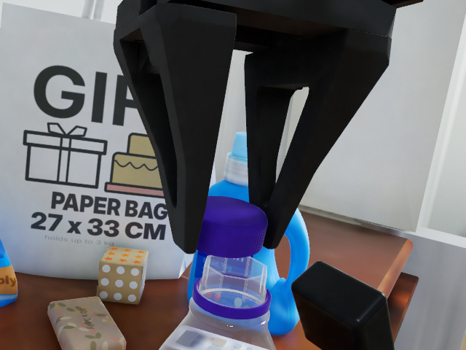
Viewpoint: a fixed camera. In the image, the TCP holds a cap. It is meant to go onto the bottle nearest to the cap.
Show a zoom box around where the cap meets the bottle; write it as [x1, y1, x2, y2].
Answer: [150, 180, 310, 340]
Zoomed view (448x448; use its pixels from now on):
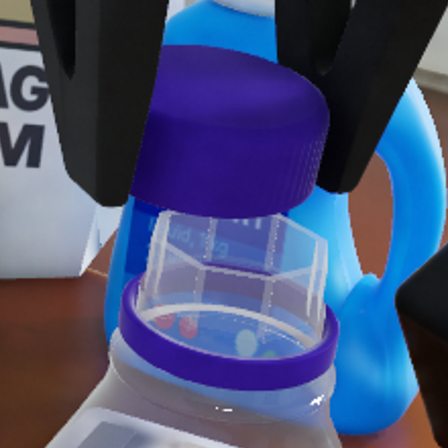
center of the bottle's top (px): [241, 238]
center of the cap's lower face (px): [203, 164]
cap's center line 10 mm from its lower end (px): [215, 93]
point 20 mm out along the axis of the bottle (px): [264, 92]
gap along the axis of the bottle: 9 mm
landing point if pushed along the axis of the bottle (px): [194, 227]
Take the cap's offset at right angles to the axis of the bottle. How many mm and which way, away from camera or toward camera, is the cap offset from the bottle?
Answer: 1 mm away from the camera.
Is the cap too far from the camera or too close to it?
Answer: Too far from the camera, by 1 mm.
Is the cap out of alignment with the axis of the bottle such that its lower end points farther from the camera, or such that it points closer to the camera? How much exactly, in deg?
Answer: farther, 7 degrees
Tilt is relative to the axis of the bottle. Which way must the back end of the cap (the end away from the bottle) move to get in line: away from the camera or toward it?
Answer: Away from the camera
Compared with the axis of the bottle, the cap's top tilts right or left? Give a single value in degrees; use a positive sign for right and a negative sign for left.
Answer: 1
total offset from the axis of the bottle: 7 mm
